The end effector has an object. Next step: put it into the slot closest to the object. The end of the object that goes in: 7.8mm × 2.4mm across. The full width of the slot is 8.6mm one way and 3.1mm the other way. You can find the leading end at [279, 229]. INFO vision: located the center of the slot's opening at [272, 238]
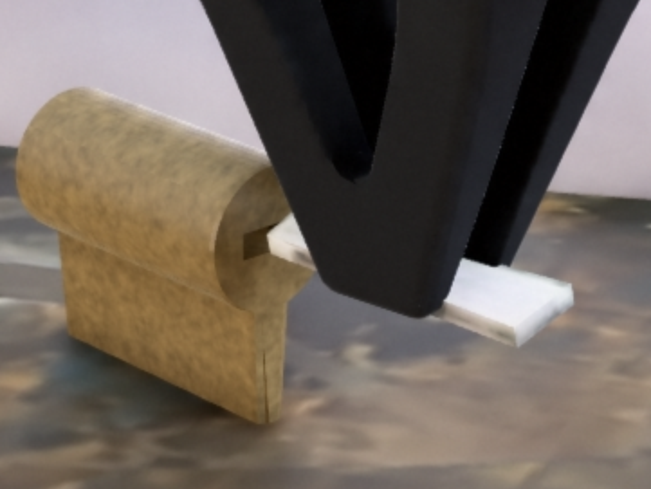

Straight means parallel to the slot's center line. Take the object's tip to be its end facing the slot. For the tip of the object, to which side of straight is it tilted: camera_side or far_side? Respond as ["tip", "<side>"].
["tip", "camera_side"]
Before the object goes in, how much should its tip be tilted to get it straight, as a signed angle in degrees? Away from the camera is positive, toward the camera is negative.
+2.1°
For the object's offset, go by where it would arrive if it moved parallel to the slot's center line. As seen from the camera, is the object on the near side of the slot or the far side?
near
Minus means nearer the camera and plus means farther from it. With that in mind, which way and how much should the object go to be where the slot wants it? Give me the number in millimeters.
+1.3 mm
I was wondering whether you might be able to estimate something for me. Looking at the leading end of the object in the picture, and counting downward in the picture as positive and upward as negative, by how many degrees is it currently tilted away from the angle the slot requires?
+2.9°
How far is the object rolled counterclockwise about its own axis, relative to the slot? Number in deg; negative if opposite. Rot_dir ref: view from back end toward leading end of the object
11.9
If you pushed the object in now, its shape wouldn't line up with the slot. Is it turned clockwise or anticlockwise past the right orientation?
It's turned anticlockwise past it.
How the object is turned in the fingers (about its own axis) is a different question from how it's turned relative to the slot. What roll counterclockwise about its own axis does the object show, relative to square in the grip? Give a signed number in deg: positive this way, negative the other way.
11.3
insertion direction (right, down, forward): [-0.63, -0.30, 0.72]
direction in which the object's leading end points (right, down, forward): [-0.67, -0.26, 0.69]
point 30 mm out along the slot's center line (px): [467, 316]
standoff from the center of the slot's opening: 1.7 mm
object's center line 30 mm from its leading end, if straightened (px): [476, 308]
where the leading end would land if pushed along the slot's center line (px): [268, 225]
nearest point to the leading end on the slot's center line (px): [283, 242]
